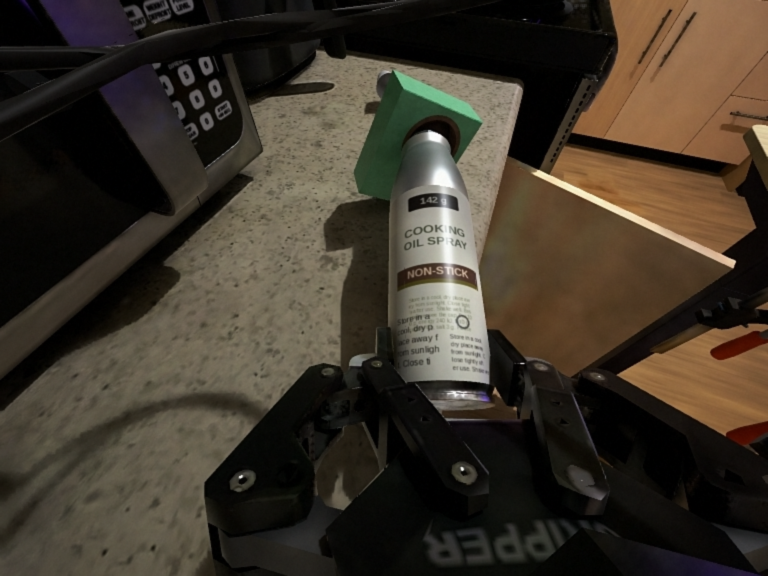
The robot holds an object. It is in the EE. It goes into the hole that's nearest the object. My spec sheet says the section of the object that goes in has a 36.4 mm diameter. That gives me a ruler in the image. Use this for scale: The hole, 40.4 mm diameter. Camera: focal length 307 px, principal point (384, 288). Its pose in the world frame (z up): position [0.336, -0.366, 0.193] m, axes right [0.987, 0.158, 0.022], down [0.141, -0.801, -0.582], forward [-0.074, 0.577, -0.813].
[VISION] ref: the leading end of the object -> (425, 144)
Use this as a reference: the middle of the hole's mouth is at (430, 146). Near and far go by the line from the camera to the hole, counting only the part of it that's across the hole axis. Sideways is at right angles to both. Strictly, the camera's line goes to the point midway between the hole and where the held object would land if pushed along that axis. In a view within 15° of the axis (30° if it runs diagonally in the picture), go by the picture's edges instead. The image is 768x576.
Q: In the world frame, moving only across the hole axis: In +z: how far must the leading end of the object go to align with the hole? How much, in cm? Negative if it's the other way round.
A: -0.5
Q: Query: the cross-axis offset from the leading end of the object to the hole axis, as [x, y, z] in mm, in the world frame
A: [6.2, 2.4, -5.0]
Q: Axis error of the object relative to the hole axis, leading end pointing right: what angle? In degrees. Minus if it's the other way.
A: +15
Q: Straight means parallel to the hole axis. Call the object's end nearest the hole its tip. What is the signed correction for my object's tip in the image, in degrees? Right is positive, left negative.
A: -15°
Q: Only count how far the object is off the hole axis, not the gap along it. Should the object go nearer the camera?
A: No
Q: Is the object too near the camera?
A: Yes
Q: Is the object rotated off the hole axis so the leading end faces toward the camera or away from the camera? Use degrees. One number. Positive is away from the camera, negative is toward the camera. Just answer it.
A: -2
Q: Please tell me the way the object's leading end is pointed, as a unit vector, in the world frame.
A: [-0.14, 0.98, 0.16]
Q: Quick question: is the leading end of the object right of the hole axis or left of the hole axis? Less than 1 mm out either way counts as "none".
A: Left
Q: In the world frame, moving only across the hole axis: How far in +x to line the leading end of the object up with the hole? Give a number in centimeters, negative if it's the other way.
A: +0.6
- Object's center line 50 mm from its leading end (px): (428, 194)
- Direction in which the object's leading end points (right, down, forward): [0.02, -0.90, 0.44]
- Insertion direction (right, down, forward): [-0.20, -0.80, 0.57]
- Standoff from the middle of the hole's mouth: 0.4 cm
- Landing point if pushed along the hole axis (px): (423, 141)
